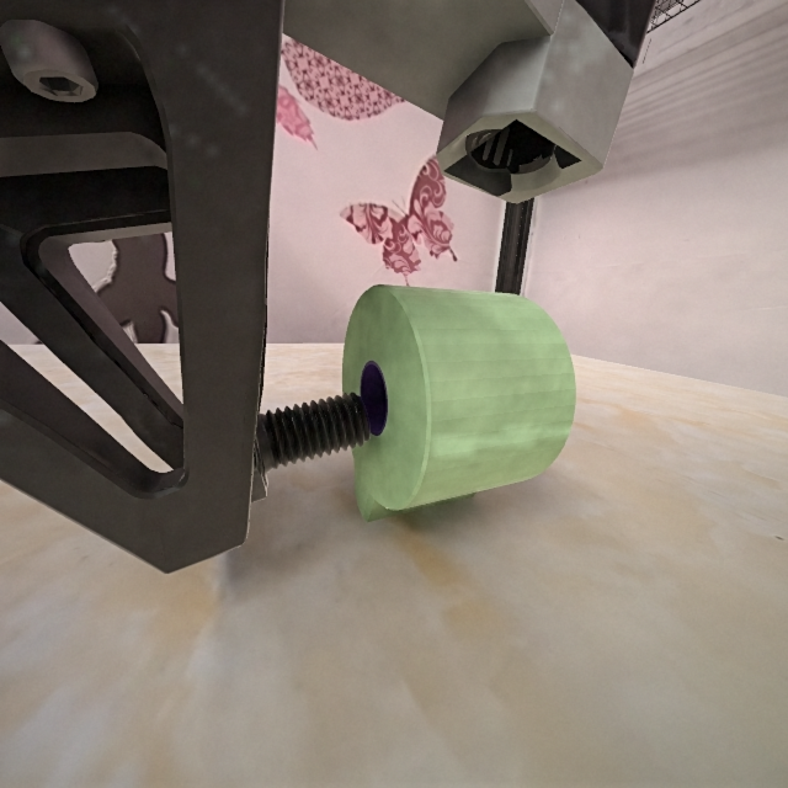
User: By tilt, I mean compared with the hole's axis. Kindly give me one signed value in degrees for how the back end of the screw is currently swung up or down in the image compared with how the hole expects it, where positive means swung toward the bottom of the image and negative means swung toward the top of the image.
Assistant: +8°

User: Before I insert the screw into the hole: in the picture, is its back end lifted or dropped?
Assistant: Dropped

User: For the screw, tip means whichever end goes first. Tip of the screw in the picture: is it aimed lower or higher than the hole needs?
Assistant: higher

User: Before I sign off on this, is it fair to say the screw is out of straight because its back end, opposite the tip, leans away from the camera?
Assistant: Yes

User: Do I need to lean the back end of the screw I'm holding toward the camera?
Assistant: Yes.

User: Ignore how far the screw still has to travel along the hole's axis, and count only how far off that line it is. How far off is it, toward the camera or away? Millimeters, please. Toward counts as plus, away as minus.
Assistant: -4.7 mm

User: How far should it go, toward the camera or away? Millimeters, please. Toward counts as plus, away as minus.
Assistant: +4.7 mm

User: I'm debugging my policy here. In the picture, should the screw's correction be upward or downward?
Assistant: Upward

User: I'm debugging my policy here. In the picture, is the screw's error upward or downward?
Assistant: Downward
